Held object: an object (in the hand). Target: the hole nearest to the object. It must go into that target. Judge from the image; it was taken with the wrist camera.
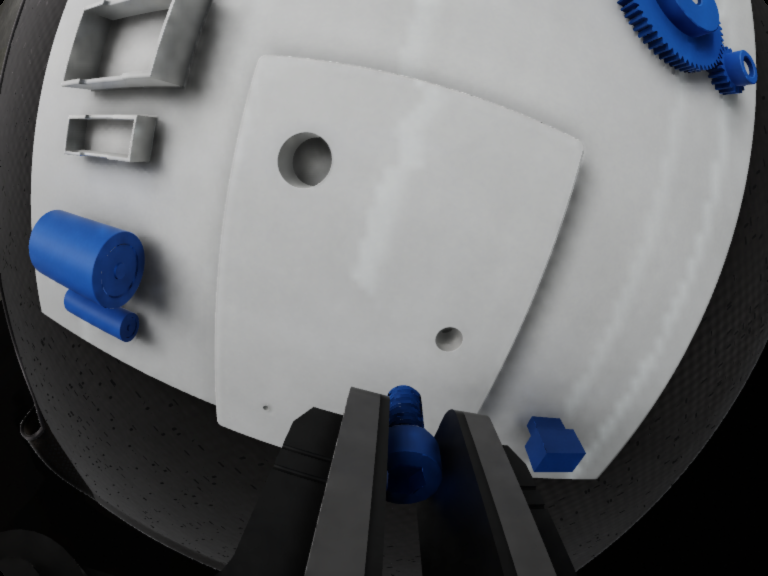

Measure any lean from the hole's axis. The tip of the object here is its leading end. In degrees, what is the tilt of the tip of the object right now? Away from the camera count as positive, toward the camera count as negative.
+9°
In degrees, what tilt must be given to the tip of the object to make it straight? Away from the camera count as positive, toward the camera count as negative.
-9°
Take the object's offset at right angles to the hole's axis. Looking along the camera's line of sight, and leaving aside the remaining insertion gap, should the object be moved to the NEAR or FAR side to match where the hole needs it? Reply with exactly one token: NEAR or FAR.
FAR
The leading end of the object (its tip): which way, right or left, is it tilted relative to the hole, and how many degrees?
Left, 2°
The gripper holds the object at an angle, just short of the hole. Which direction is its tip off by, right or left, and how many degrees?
Left, 2 degrees
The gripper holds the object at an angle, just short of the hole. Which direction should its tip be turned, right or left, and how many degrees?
Right, 2 degrees
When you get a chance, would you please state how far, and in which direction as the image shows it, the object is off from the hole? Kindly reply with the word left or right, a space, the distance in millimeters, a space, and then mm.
left 14.2 mm
